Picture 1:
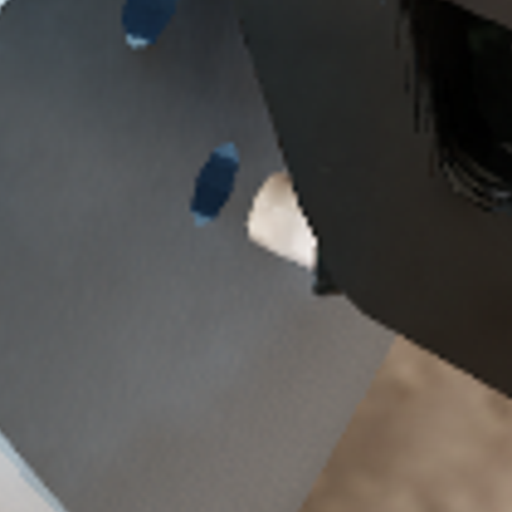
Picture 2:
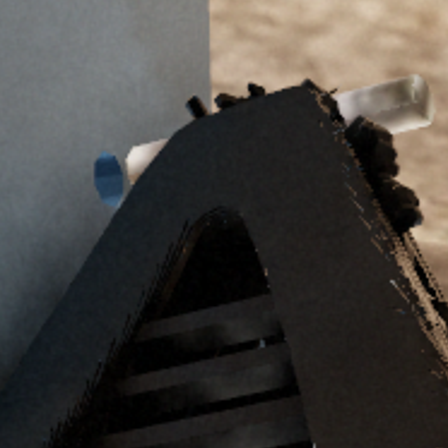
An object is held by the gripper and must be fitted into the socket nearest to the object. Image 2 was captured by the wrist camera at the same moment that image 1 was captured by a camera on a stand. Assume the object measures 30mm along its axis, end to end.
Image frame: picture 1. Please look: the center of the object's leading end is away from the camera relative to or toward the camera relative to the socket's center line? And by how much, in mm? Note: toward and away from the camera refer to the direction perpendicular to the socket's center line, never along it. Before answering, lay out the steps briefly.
Picture 1: leading end at (263, 203), socket at (215, 184)
Picture 2: leading end at (137, 171), socket at (109, 179)
Let g be the gap along the axis, d the offset away from picture 1's camera, and s the offset downward in picture 1
s ≈ 0.0 mm
In picture 1 it looks 3.1 mm out along the axis: 0.91 g + 0.41 d = 3.1
In picture 2 it looks -0.3 mm across the axis (down is positive): -0.99 d - 0.15 s = -0.3
Solving: g = 3.3 mm, d = 0.3 mm
=> Away, 0.3 mm
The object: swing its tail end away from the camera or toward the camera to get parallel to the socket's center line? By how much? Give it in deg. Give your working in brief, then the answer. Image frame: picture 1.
If it were straight, the object would be seen about 68° from end-on
It's seen about 71° from end-on
Its tail end leans 71 - 68 = 3° away from the camera, so its leading end points toward the camera
=> Toward, 3°
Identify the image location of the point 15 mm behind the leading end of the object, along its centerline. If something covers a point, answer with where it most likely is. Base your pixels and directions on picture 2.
(276, 136)
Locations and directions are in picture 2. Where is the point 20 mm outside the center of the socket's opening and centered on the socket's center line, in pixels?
(293, 147)
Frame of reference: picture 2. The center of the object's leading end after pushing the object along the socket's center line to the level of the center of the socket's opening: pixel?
(108, 176)
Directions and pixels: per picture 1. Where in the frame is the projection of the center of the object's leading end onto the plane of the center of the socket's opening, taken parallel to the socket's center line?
(217, 184)
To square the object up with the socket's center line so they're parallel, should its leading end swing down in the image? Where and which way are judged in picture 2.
No
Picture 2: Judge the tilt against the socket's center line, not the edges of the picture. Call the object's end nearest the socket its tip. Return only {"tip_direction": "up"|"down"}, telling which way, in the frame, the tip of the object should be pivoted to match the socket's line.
{"tip_direction": "up"}
